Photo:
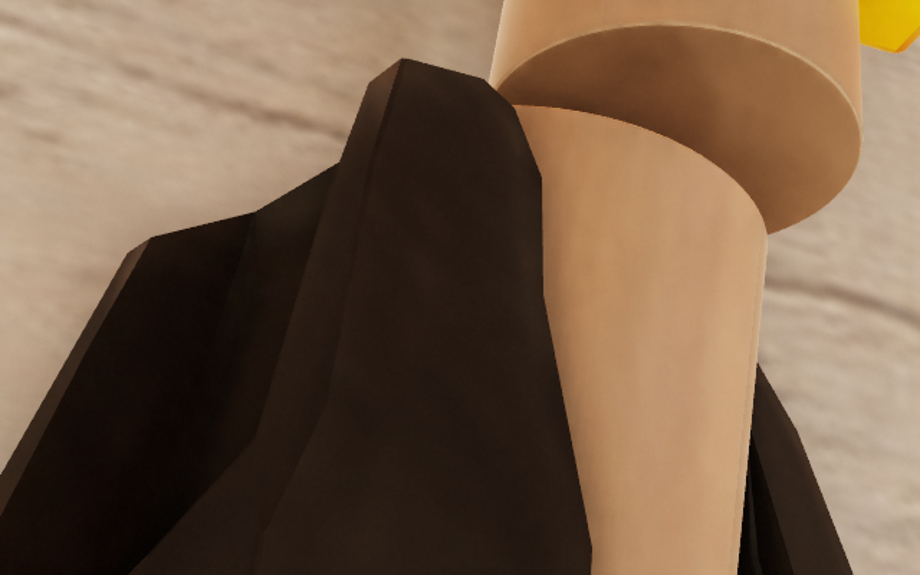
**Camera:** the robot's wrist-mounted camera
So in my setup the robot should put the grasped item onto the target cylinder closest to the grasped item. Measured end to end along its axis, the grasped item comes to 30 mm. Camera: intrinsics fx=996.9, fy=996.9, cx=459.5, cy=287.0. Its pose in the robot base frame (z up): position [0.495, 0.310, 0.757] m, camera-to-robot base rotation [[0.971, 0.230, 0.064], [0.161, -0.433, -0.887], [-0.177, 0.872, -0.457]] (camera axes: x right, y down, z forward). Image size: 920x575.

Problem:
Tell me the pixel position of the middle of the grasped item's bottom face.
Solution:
(559, 225)
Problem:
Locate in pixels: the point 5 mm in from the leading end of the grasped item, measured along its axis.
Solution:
(546, 287)
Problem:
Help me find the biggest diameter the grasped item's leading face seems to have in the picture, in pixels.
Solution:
409
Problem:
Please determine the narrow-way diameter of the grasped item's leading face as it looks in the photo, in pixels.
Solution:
202
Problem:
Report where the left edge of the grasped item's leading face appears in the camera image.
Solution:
(366, 195)
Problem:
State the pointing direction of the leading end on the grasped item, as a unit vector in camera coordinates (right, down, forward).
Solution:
[0.22, -0.88, 0.41]
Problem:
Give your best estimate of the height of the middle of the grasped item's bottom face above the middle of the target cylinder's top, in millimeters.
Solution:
9
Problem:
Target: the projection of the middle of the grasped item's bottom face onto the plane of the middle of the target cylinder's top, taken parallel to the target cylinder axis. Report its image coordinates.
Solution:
(574, 126)
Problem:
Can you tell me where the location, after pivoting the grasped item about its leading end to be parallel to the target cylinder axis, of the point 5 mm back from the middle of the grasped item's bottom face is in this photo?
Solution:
(549, 286)
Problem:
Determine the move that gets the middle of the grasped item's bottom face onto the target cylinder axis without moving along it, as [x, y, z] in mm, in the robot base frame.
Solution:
[7.3, -0.8, 0.0]
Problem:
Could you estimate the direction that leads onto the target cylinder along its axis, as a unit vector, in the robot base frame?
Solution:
[0.00, 0.00, -1.00]
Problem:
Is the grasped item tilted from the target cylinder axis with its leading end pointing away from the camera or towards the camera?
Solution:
Towards
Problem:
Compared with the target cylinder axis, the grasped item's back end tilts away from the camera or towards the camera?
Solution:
Away
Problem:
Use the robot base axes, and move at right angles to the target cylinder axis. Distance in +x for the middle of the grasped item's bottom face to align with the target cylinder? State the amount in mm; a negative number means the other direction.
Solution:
+7
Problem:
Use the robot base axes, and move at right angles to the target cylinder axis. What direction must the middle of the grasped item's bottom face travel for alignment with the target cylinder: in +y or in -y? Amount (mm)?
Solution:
1 mm -y
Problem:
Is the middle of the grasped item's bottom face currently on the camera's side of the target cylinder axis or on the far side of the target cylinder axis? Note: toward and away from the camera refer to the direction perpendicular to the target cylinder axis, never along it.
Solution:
Camera's side
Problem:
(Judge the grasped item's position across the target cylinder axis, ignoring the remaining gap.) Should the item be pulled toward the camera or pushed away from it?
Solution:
pushed
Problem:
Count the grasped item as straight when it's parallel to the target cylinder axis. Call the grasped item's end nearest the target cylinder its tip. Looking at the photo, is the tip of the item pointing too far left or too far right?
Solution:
It's pointing too far right.
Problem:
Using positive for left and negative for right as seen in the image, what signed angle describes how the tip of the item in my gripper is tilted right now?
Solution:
-2.6°
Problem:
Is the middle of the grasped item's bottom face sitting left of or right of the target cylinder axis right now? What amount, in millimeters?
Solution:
7 mm left
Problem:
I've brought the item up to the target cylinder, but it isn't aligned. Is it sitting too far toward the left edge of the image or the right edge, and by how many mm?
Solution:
The left edge, 7 mm
